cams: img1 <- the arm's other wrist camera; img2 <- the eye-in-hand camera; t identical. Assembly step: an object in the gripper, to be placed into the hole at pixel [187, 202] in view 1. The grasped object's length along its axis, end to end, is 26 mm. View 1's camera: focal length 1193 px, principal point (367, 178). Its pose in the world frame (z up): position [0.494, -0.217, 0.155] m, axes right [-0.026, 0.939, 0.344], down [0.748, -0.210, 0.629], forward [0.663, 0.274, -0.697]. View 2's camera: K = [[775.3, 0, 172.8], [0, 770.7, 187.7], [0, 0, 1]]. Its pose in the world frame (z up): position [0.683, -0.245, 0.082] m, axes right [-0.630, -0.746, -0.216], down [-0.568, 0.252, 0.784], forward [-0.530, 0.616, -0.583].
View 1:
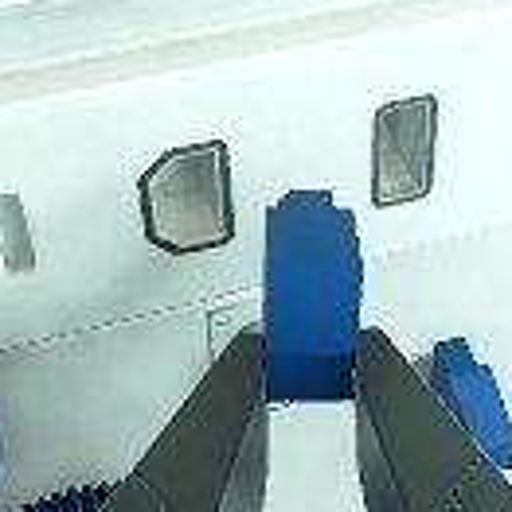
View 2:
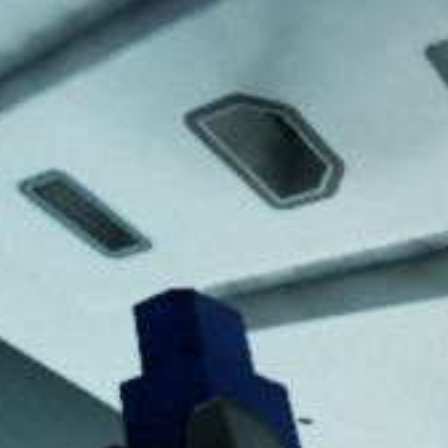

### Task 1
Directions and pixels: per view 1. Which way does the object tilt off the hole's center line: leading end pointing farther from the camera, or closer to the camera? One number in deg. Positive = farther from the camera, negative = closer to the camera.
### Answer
19
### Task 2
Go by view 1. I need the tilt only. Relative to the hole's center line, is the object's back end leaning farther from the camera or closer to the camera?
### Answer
closer
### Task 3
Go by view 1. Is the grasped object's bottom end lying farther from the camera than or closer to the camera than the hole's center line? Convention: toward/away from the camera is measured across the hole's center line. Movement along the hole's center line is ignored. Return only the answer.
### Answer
closer
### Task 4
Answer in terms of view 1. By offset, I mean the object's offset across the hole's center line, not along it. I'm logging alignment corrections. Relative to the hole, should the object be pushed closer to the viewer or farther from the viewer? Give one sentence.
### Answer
It should be pushed farther from the viewer.
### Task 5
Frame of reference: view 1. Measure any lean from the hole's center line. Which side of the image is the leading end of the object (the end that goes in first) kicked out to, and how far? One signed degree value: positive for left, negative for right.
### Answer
-10°
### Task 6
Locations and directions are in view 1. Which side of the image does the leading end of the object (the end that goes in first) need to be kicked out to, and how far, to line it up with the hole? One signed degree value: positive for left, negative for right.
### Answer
10°
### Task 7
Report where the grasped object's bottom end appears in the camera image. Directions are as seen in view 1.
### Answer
(302, 238)
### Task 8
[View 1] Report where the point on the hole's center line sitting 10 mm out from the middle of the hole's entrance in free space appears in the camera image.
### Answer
(202, 243)
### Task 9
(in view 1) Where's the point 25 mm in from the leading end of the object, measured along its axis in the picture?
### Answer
(312, 330)
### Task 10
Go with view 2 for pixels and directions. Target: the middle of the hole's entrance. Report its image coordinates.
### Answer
(272, 152)
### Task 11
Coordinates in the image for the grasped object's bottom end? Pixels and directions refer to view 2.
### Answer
(193, 311)
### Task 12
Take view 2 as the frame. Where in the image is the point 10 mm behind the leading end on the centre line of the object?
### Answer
(206, 383)
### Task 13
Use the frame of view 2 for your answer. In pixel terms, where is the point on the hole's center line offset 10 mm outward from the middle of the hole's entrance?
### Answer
(261, 212)
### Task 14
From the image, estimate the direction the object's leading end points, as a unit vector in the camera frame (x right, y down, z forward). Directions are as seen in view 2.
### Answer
[-0.15, -0.82, 0.55]
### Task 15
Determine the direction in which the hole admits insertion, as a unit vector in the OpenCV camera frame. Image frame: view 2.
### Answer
[0.22, -0.78, 0.58]
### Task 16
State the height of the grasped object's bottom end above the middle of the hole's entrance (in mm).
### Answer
19.0 mm
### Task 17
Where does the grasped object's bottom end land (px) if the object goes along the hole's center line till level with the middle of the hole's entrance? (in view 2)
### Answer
(219, 199)
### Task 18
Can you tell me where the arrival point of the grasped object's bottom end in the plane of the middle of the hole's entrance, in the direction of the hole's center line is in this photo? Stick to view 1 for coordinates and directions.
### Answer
(266, 159)
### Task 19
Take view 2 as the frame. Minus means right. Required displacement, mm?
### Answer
-5.9 mm
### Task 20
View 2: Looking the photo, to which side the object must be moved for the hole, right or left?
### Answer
Right
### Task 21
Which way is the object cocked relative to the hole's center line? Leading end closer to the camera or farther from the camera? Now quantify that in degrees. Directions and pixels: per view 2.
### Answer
closer, 2°
